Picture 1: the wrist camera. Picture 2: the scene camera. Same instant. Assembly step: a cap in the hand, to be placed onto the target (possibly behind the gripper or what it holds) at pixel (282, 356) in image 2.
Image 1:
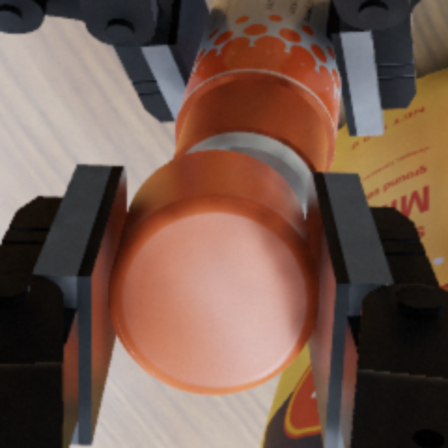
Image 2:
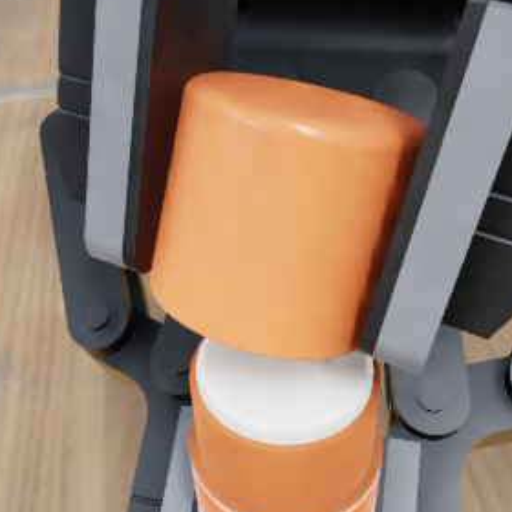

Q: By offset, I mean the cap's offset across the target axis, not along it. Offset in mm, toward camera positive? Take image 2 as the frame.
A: -1.0 mm

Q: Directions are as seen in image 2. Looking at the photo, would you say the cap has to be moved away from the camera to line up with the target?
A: No

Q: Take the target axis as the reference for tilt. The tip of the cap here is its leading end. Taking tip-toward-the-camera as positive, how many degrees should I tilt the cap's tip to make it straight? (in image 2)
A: -17 degrees

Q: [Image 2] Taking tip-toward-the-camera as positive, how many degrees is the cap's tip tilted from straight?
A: 17 degrees

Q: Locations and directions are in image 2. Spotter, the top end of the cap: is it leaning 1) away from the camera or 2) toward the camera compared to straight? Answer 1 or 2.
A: 1

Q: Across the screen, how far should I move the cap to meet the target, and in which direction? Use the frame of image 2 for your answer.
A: 2.5 mm to the right

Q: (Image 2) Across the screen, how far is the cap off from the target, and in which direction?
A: 2.5 mm to the left

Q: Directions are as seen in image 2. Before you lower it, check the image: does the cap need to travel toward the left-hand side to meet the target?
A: No

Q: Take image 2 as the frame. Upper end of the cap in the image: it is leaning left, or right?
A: right
